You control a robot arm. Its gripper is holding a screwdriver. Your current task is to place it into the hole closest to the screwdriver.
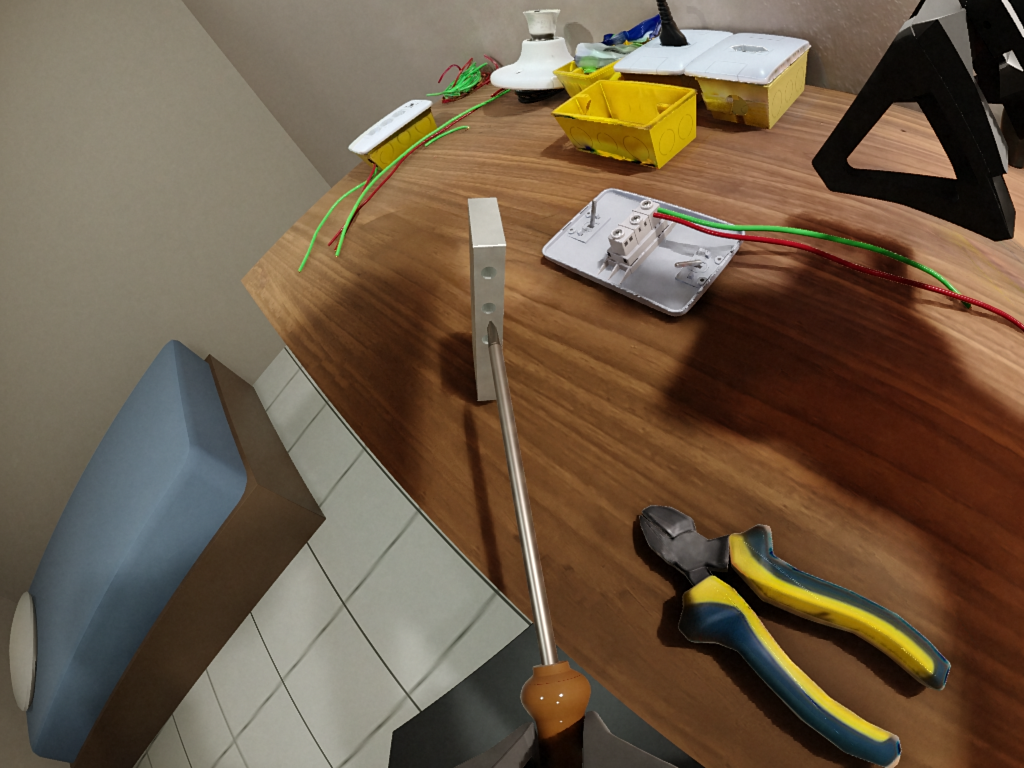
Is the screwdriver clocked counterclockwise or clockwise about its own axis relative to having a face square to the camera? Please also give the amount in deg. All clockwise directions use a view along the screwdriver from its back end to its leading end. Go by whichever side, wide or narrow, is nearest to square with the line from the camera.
clockwise, 1°
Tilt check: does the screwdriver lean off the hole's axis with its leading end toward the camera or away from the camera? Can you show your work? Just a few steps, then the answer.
If it were straight, the screwdriver would be seen about 44° from end-on
It's seen about 52° from end-on
Its back end leans 52 - 44 = 8° away from the camera, so its leading end points toward the camera
Answer: toward
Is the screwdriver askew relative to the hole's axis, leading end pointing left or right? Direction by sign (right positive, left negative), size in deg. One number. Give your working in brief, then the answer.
Leading end at (490, 321)
50 mm back along its center line: (507, 420)
If it were straight, that would be at (502, 412)
The difference has a component of 3.0 px right
At about 2.56 px/mm, that's 3.0 / 2.56 = 1.2 mm
Its back end leans asin(1.2 / 50) = 1° that way, so its leading end points left
Answer: -1
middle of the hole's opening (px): (488, 308)
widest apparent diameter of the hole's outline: 15 px
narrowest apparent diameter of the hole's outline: 11 px
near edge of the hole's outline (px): (488, 302)
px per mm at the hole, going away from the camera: 1.6
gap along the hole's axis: 9.0 mm
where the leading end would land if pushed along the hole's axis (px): (488, 308)
